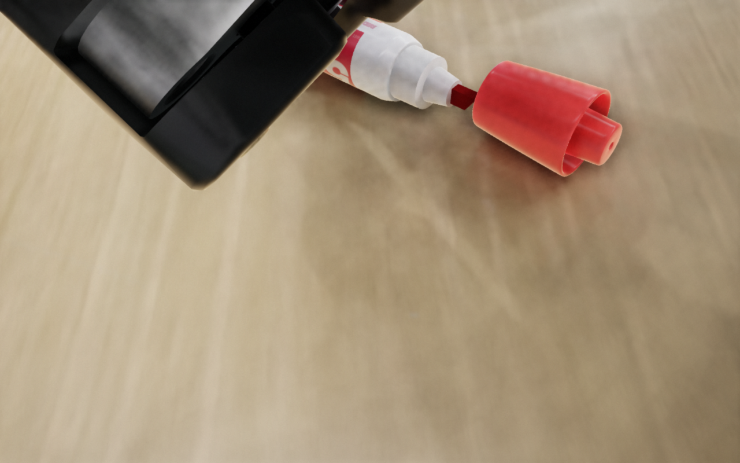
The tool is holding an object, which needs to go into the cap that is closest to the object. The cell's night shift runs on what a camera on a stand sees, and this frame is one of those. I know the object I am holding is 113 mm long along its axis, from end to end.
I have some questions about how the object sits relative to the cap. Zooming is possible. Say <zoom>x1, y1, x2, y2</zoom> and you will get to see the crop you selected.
<zoom>360, 10, 520, 170</zoom>
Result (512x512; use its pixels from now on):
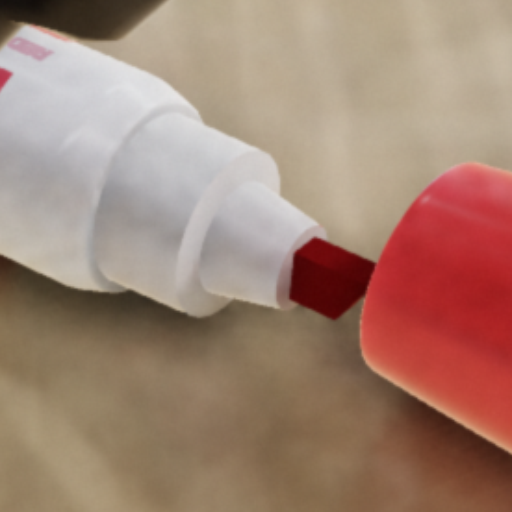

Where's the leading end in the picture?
(379, 292)

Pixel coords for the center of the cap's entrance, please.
(426, 269)

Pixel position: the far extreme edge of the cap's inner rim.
(462, 285)

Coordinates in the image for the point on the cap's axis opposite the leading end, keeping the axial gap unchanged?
(394, 255)

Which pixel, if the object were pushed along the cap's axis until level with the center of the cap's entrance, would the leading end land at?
(411, 307)

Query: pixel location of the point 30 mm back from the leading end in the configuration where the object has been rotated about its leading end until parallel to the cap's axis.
(56, 148)

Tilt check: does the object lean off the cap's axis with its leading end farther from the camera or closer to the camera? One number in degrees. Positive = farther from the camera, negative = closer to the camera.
1

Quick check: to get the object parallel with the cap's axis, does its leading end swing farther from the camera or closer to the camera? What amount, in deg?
closer, 1°

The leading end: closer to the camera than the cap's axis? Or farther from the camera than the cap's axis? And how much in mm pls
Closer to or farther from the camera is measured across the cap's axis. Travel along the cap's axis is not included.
0 mm

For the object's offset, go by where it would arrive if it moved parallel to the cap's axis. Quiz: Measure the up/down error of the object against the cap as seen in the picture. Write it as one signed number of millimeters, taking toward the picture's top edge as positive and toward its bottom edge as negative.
-3 mm

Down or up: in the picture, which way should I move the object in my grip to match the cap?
up
